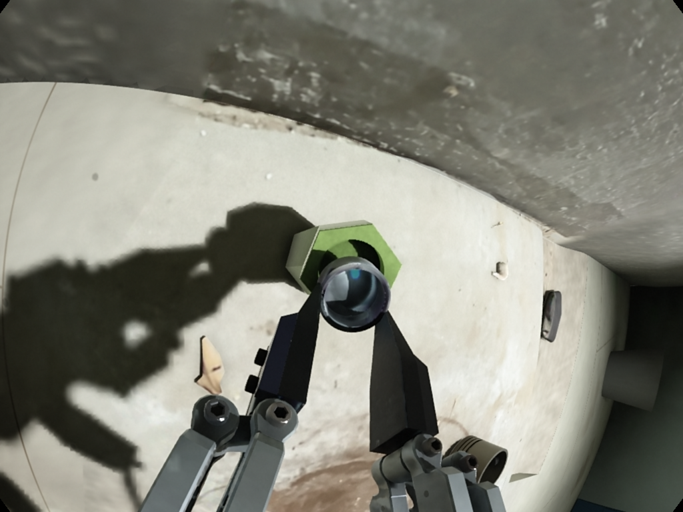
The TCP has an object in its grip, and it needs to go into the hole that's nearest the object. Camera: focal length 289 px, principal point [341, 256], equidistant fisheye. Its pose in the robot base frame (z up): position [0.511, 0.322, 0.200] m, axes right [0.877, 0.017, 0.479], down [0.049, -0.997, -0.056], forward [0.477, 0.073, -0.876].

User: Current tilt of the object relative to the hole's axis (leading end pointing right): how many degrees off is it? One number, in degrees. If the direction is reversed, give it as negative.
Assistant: -2

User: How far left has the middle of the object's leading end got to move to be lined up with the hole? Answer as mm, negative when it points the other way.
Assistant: -3.3

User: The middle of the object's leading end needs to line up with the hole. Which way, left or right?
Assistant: right

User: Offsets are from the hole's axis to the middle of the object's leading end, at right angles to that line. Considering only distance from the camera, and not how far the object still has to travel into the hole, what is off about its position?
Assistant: It is too far from the camera

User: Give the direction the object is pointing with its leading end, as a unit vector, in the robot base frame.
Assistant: [0.37, 0.25, -0.89]

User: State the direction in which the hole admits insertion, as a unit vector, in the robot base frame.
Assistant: [0.40, 0.26, -0.88]

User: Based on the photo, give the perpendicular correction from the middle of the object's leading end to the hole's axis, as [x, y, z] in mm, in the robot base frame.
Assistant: [0.3, 6.0, 1.9]
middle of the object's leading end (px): [349, 288]
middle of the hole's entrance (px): [351, 272]
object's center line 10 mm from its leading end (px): [352, 295]
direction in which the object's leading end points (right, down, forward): [-0.10, -0.18, 0.98]
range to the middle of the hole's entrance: 13.2 cm
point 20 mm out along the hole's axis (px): [356, 284]
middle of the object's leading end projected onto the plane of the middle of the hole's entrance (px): [348, 285]
